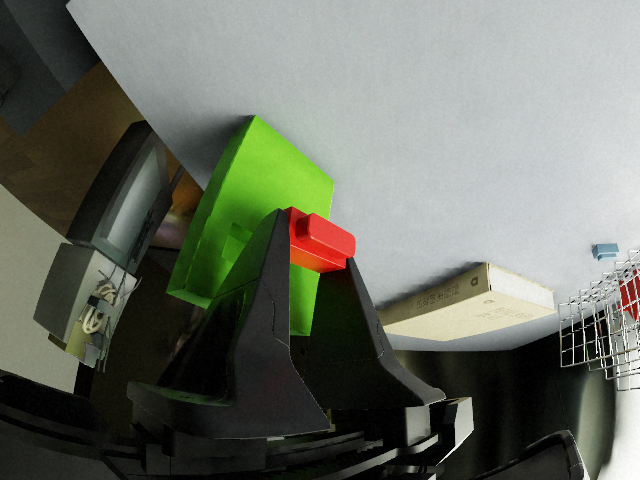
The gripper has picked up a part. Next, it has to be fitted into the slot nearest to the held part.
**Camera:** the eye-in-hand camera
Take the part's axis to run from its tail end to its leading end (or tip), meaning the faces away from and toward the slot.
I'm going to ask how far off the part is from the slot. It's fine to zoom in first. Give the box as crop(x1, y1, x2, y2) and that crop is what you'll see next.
crop(140, 150, 350, 360)
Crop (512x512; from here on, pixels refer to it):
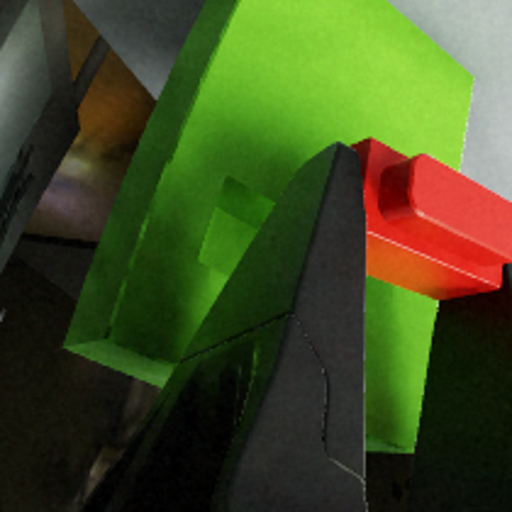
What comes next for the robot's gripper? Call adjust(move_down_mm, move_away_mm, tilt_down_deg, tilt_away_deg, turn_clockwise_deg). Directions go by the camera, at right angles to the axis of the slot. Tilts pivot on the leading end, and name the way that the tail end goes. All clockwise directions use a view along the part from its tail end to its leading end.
adjust(-0.4, -8.8, -1, 1, 7)
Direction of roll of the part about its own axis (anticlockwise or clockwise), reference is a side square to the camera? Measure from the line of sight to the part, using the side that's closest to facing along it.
Clockwise
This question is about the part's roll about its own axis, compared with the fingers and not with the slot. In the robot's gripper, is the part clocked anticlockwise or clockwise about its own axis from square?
Anticlockwise
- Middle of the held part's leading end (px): (376, 236)
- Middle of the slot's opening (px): (291, 259)
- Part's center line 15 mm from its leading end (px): (440, 219)
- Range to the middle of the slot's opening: 12.1 cm
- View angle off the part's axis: 43.6 degrees
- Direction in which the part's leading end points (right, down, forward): [-0.73, 0.20, 0.65]
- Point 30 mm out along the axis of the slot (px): (412, 223)
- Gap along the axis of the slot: 13.4 mm
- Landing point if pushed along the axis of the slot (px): (327, 250)
